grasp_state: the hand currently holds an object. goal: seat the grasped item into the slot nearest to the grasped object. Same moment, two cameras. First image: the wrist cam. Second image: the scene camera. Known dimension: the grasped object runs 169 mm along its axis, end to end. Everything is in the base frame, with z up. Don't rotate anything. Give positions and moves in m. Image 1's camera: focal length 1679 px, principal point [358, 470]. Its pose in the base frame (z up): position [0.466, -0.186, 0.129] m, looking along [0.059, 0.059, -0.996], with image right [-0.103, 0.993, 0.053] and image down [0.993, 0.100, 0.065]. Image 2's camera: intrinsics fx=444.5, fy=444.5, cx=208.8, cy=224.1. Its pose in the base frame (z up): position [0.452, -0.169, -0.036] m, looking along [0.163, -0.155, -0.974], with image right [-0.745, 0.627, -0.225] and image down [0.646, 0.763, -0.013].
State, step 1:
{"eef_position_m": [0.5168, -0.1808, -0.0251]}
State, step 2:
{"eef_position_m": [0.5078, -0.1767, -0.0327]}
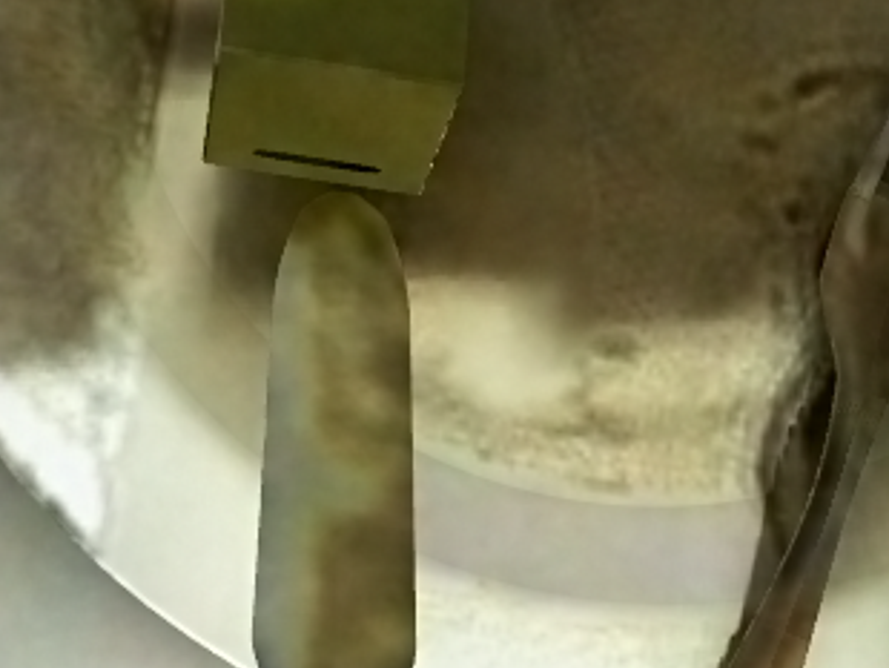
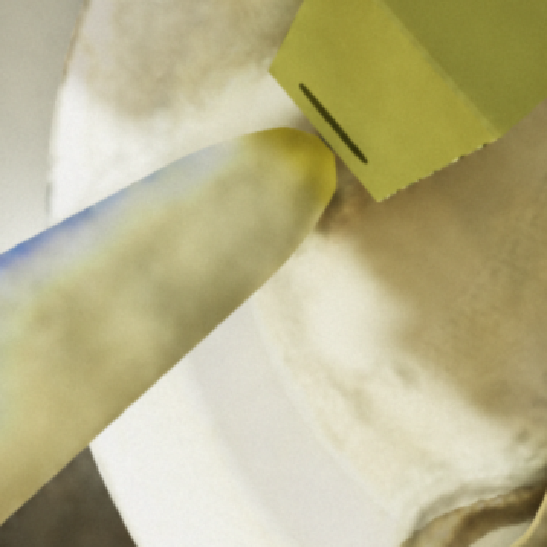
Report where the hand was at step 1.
[0.5168, -0.1808, -0.0251]
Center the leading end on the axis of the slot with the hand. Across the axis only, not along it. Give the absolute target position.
[0.5120, -0.1807, -0.0418]
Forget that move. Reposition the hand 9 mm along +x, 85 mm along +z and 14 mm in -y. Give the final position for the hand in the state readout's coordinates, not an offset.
[0.5168, -0.1907, 0.0523]
